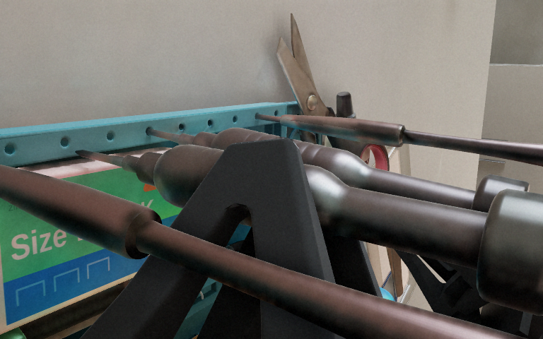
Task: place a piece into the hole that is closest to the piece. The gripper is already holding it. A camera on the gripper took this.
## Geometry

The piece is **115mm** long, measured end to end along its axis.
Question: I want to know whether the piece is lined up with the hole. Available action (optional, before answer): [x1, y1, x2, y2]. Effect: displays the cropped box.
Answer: [40, 100, 160, 220]
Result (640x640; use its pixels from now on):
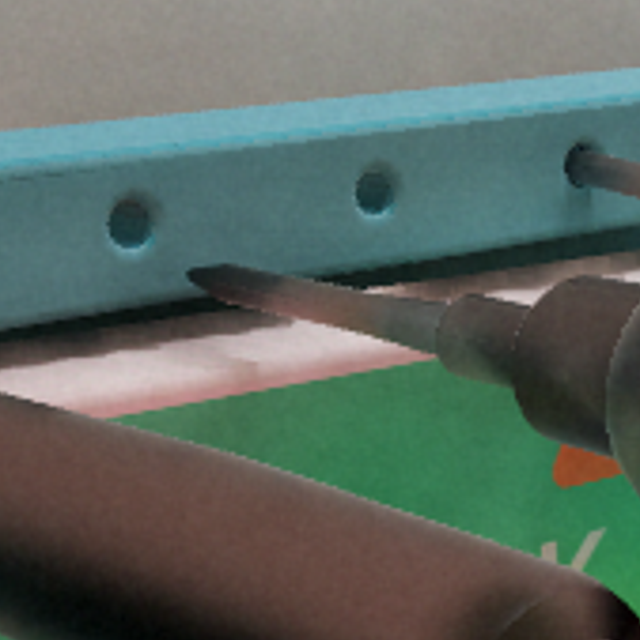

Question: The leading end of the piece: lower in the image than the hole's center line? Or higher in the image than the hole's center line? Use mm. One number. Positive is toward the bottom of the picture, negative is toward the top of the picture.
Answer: 2.0

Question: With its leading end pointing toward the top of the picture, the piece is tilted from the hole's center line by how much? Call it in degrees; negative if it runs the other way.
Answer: 1

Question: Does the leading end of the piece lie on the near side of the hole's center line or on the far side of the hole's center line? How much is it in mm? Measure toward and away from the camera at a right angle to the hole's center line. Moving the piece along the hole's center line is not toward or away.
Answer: 2.9 mm to the far side

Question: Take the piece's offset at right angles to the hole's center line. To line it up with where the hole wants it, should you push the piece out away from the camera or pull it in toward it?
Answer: Pull in

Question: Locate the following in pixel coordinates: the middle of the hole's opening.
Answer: (134, 224)

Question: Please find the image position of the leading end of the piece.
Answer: (191, 274)

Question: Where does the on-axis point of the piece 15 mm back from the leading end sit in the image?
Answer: (386, 317)

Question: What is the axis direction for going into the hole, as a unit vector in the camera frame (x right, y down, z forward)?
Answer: [-0.84, -0.13, 0.53]

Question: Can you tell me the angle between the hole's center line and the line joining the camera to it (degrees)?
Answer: 35

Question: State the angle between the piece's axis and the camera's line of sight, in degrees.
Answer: 36

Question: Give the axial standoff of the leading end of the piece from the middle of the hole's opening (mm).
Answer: 1.3

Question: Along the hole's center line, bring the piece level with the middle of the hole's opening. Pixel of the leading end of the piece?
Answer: (176, 271)

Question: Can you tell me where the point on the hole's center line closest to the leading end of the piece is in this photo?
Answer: (150, 227)
